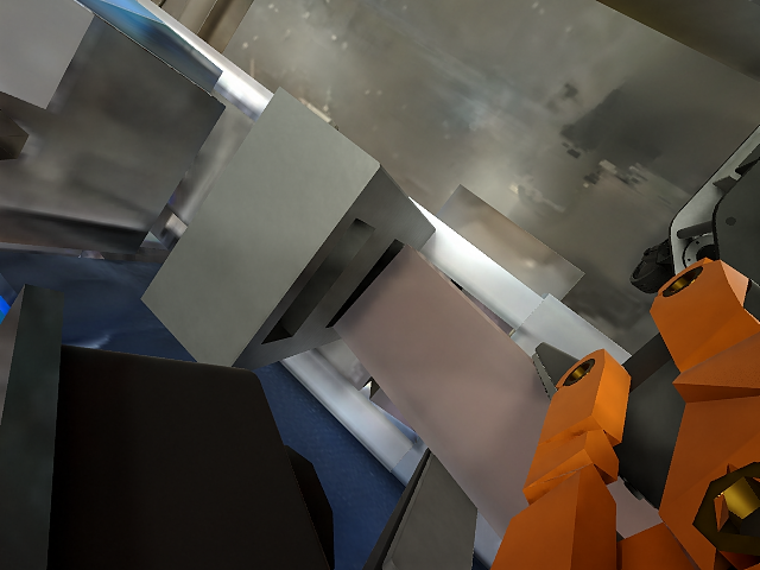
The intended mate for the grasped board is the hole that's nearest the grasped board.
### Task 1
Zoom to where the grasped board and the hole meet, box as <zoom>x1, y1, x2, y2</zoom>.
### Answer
<zoom>230, 170, 610, 550</zoom>
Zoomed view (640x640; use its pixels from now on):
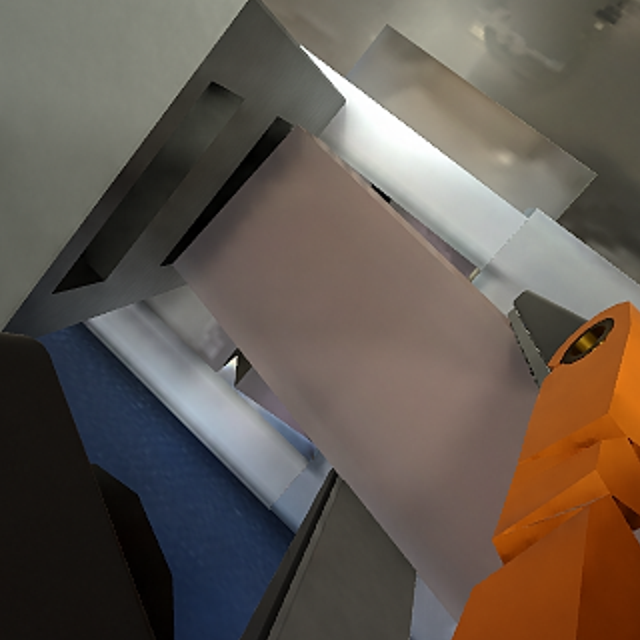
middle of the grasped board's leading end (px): [248, 201]
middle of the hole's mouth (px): [228, 194]
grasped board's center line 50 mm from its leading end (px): [394, 360]
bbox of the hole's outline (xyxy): [158, 116, 294, 267]
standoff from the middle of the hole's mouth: 5.0 mm
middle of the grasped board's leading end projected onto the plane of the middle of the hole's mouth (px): [233, 188]
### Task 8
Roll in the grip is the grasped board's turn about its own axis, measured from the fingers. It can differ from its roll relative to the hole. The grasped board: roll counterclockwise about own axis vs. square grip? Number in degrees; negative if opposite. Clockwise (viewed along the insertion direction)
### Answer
0
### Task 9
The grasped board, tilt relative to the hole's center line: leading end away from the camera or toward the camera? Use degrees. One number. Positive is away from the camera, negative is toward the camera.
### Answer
11
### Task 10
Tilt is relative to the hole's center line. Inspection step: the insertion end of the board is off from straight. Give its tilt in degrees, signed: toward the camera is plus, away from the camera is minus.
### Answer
-11°
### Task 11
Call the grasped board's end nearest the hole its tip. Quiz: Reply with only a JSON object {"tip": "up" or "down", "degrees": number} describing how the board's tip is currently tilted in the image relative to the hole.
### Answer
{"tip": "up", "degrees": 6}
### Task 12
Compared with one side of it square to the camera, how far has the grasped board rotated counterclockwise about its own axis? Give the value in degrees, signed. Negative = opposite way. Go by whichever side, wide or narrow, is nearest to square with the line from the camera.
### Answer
14
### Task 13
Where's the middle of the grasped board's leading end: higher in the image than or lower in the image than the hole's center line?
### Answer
higher
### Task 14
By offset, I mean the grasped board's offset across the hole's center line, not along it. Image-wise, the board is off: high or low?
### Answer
High
